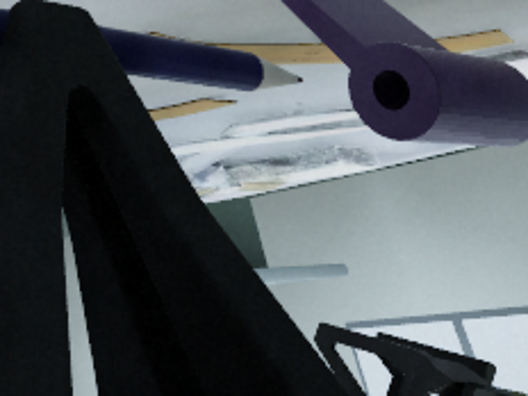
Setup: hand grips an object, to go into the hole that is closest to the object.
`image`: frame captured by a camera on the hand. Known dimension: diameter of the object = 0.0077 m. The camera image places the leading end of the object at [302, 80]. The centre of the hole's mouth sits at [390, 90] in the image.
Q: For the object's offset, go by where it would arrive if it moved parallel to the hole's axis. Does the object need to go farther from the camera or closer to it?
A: Closer to the camera, by 2.3 mm.
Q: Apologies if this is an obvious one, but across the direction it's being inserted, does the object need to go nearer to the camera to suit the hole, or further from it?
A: nearer
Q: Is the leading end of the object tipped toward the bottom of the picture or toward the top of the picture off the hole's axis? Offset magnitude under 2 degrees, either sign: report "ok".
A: ok
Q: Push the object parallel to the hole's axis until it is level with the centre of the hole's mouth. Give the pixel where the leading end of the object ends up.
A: [381, 89]
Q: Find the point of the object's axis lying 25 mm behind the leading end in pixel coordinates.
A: [223, 67]
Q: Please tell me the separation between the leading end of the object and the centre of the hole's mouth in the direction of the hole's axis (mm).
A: 28.9 mm
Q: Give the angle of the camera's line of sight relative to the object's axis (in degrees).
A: 35 degrees
